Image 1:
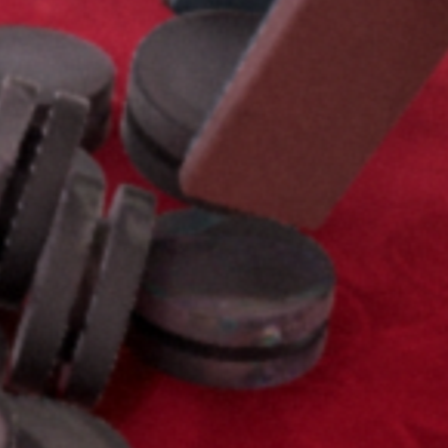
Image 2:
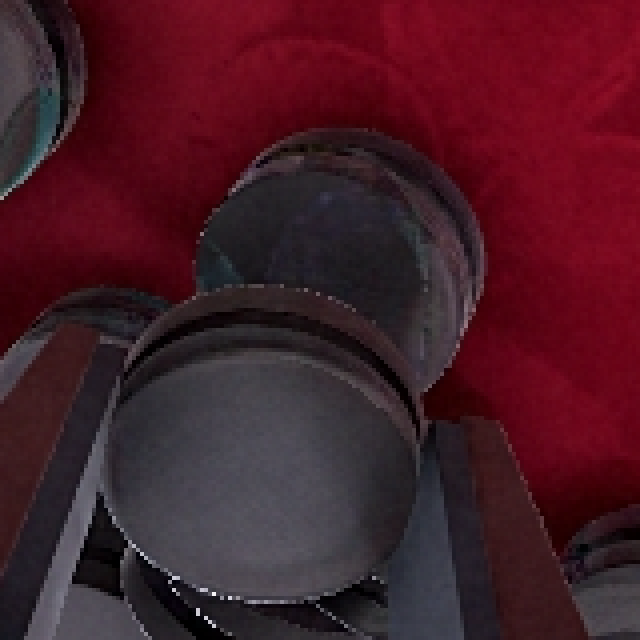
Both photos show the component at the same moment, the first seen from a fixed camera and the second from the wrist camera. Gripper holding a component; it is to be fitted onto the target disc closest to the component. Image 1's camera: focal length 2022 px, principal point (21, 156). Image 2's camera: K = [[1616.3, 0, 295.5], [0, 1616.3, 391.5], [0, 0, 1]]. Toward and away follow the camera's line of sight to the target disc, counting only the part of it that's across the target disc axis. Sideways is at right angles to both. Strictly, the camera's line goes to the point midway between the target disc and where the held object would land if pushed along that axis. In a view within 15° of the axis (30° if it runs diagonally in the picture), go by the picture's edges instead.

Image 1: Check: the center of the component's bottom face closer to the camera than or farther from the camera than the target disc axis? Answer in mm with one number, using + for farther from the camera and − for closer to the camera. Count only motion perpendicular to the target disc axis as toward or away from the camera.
-1
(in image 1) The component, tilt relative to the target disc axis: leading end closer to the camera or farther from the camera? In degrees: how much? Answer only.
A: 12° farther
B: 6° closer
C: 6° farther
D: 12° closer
A
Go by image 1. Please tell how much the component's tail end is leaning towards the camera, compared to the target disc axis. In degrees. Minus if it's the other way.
12
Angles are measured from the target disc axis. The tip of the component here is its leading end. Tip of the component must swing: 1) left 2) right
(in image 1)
2
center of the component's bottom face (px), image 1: (231, 143)
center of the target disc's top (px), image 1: (228, 260)
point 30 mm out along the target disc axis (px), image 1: (254, 86)
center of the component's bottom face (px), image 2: (270, 411)
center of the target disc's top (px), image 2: (324, 299)
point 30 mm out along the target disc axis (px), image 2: (240, 441)
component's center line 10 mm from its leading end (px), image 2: (260, 469)
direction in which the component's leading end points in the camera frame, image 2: [0.10, -0.59, 0.80]
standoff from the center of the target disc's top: 21 mm
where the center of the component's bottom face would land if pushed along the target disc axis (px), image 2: (325, 316)
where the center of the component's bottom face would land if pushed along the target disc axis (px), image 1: (214, 261)
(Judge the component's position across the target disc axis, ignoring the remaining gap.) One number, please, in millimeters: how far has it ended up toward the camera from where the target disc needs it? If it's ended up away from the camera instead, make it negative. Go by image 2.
-2 mm
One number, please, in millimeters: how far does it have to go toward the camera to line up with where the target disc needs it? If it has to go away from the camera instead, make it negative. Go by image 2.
+2 mm
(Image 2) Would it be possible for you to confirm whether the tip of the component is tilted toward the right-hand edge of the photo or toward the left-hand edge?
It is tilted toward the left-hand edge.
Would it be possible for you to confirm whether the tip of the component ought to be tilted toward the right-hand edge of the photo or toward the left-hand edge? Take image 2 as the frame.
It ought to be tilted toward the right-hand edge.
